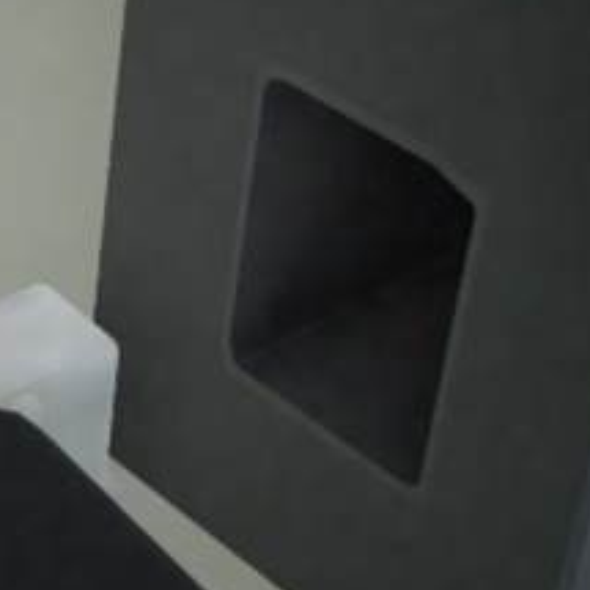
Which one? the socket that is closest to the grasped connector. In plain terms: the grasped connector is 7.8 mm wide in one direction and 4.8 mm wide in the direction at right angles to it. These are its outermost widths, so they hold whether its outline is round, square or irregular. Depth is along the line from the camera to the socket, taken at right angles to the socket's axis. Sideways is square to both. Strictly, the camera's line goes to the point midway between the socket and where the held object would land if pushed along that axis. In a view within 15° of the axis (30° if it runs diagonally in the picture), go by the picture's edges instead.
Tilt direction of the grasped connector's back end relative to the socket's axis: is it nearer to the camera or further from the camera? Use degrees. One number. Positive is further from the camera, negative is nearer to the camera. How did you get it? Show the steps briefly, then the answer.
If it were straight, the grasped connector would be seen about 56° from end-on
It's seen about 59° from end-on
Its back end leans 59 - 56 = 3° further from the camera, so its leading end points nearer to the camera
So: 3

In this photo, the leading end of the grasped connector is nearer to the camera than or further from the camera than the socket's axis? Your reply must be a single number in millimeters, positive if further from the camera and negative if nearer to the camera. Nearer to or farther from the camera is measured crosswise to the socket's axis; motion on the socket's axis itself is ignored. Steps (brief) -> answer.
Leading end at (92, 397), socket at (342, 282)
Gap along the axis ≈ 9.1 mm
Pushed straight in, it lands at (277, 309)
Its miss has a component of 70.1 px further from the camera
Scale that way ≈ 18.38 px/mm
Offset = 70.1 / 18.38 = 3.8 mm
So: 3.8

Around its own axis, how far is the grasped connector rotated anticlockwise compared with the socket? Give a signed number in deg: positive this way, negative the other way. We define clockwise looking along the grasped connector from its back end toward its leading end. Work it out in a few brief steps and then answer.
Across its leading end, its midline runs from (48, 360) to (137, 437)
Matched to the socket, that would run from (48, 362) to (138, 435)
So it's rolled about 2° clockwise
So: -2

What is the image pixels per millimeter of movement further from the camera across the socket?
19.2

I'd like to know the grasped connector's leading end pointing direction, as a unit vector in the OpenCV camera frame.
[0.79, -0.31, 0.53]
